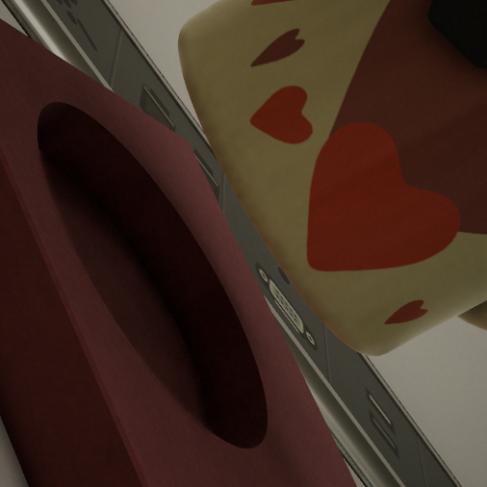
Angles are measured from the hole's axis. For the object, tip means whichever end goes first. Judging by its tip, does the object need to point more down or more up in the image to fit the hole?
down
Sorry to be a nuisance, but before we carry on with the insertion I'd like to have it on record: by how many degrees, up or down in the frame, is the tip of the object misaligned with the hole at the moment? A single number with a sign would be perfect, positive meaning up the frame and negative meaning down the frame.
+2°
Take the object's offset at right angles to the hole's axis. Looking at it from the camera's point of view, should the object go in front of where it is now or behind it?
front
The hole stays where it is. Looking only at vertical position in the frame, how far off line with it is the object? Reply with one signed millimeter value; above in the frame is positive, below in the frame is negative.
+1.1 mm
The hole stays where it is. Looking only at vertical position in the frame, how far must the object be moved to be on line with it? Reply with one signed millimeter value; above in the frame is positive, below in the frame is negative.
-1.1 mm
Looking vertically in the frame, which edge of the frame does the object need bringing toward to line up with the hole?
The bottom edge
